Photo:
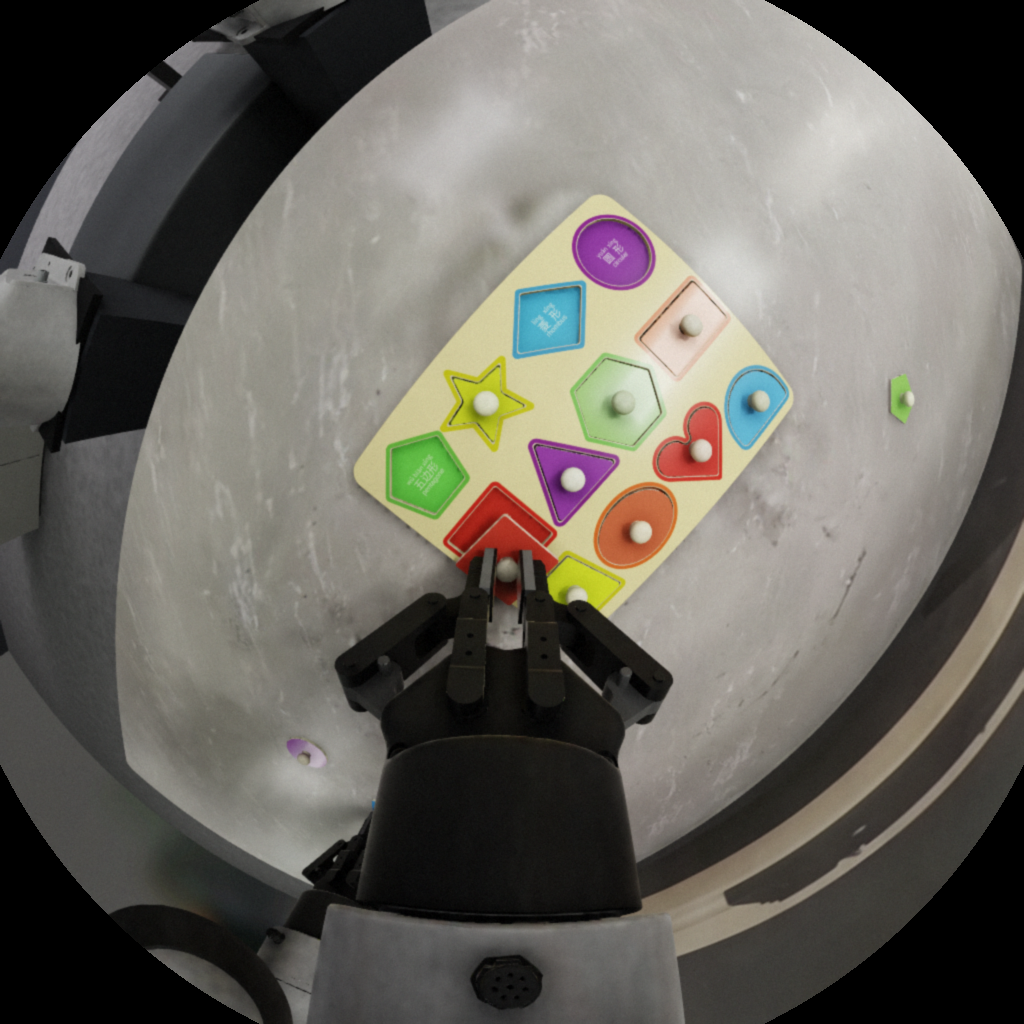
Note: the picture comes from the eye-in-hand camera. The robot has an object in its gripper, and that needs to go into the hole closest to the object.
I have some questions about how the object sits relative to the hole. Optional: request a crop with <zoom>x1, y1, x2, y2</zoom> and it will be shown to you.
<zoom>420, 460, 640, 680</zoom>
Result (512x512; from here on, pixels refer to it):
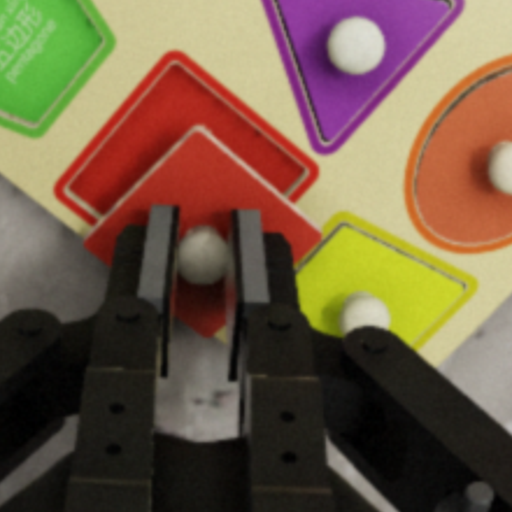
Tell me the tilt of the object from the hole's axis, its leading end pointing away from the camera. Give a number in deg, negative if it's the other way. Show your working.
Leading end at (202, 234)
10 mm back along its center line: (202, 255)
If it were straight, that would be at (202, 251)
The difference has a component of 4.8 px further from the camera
At about 3.89 px/mm, that's 4.8 / 3.89 = 1.2 mm
Its rear end leans asin(1.2 / 10) = 7° that way, so its leading end points nearer to the camera
So: -7
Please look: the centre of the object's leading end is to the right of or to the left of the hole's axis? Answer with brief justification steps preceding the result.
Leading end at (202, 234), hole at (185, 181)
Gap along the axis ≈ 6.0 mm
Pushed straight in, it lands at (202, 225)
Its miss has a component of 17.7 px to the right
Scale that way ≈ 4.03 px/mm
Offset = 17.7 / 4.03 = 4.4 mm
So: right
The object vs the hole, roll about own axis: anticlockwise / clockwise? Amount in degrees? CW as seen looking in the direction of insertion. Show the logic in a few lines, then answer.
Across its leading end, its midline runs from (137, 182) to (264, 283)
Matched to the hole, that would run from (134, 184) to (266, 281)
So it's rolled about 2° clockwise
So: clockwise, 2°
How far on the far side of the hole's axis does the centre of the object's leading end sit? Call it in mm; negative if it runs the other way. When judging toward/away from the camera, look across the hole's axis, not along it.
11.5
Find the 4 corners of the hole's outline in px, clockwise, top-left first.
(174, 59), (310, 171), (196, 293), (62, 191)
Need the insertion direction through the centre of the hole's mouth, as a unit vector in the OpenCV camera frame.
[-0.01, -0.27, 0.96]
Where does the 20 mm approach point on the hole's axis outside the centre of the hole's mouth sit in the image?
(184, 211)
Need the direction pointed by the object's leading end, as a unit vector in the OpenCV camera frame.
[0.00, -0.39, 0.92]
